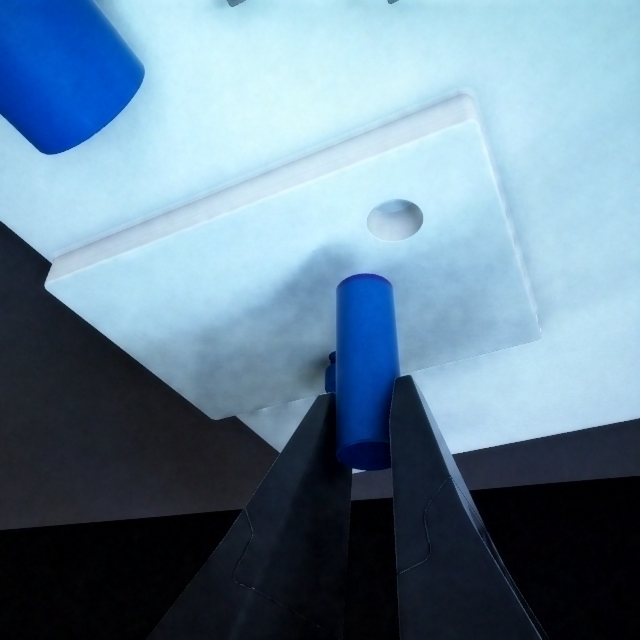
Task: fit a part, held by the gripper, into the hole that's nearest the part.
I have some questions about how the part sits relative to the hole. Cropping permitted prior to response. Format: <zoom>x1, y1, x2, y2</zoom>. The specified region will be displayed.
<zoom>140, 90, 530, 480</zoom>
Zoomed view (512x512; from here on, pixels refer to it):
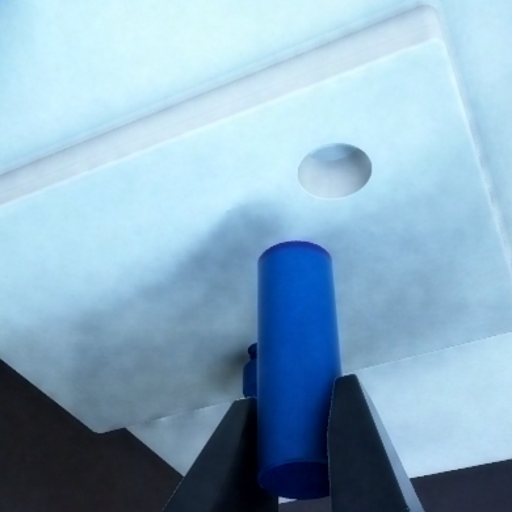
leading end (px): (294,264)
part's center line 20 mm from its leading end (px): (298,342)
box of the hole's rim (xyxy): [298, 144, 370, 199]
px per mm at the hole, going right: 4.4
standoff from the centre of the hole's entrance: 2.58 cm
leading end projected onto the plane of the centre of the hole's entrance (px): (289,180)
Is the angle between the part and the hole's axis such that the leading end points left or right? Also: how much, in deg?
1 deg right
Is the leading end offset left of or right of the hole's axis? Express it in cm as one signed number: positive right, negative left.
-1.04
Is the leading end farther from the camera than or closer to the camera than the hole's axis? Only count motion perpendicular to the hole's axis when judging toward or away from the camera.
farther
